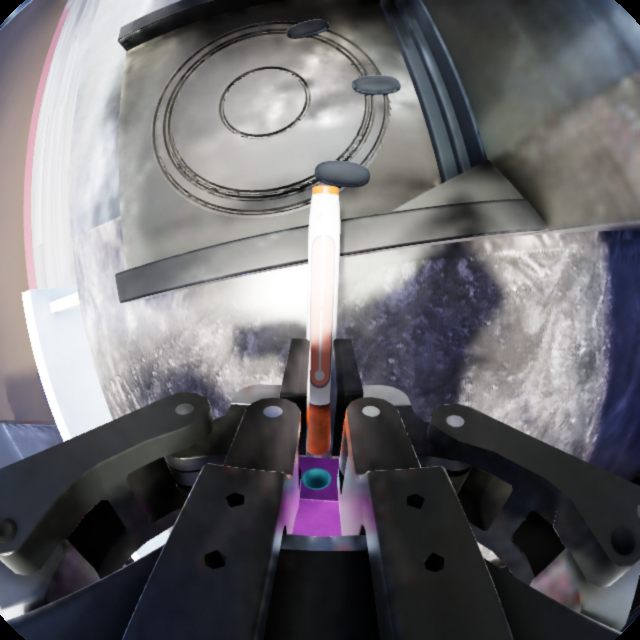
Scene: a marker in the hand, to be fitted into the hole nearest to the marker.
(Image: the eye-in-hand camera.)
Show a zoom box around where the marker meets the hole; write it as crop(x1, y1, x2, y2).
crop(220, 350, 400, 530)
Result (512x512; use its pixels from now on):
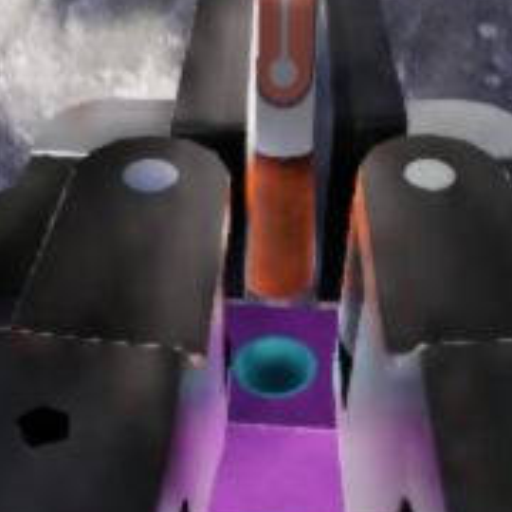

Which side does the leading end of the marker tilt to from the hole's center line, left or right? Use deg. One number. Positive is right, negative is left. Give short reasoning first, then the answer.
Leading end at [278, 276]
30 mm back along its center line: [283, 96]
If it were straight, that would be at [279, 105]
The difference has a component of 4.7 px right
At about 7.98 px/mm, that's 4.7 / 7.98 = 0.6 mm
Its tail end leans asin(0.6 / 30) = 1° that way, so its leading end points left
So: -1

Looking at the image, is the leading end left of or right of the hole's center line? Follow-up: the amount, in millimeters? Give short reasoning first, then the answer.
Leading end at [278, 276], hole at [274, 365]
Gap along the axis ≈ 21.0 mm
Pushed straight in, it lands at [277, 367]
Its miss has a component of 3.2 px right
Scale that way ≈ 6.32 px/mm
Offset = 3.2 / 6.32 = 0.5 mm
So: Right, 0.5 mm

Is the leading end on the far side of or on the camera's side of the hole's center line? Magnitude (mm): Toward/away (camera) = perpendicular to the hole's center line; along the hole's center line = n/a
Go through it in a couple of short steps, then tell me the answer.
Leading end at [278, 276], hole at [274, 365]
Gap along the axis ≈ 21.0 mm
Pushed straight in, it lands at [277, 367]
Its miss has a component of 1.3 px towards the camera
Scale that way ≈ 4.67 px/mm
Offset = 1.3 / 4.67 = 0.3 mm
So: Camera's side, 0.3 mm

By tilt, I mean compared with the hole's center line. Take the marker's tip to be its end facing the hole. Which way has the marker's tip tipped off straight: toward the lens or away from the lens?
Toward the lens, by 4°.

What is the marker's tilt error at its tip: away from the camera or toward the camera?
The tip is off by 4° toward the camera.
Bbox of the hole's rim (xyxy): [237, 339, 311, 393]
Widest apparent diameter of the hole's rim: 73 px
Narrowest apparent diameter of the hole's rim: 54 px
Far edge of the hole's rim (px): [274, 339]
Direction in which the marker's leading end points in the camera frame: [-0.03, 0.96, 0.28]
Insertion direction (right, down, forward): [-0.01, 0.94, 0.35]
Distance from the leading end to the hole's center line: 0.6 mm
